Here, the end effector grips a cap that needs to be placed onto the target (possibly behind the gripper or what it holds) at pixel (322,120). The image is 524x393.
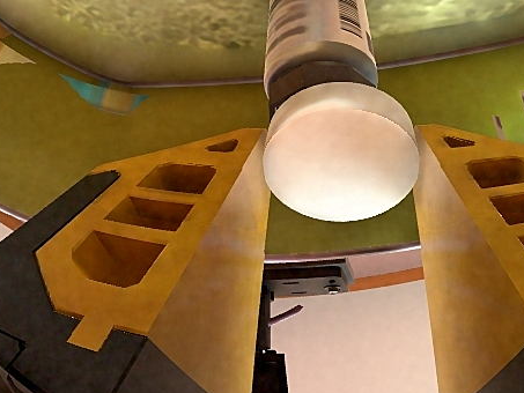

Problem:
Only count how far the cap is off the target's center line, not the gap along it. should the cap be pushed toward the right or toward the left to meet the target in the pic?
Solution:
toward the left
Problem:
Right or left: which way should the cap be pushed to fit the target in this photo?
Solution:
It should be pushed to the left.
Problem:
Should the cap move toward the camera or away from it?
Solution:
away
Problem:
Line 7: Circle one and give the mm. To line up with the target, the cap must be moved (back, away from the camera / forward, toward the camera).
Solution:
Back, away from the camera, 1.9 mm
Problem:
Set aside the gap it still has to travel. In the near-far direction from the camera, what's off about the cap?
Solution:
It's too near the camera.
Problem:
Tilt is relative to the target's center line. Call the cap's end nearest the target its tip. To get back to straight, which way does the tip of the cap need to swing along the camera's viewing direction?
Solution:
Toward the camera
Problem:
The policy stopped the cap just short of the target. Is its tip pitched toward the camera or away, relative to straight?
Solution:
Its tip is pitched away from the camera.
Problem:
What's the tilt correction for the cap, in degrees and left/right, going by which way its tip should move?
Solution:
3° left
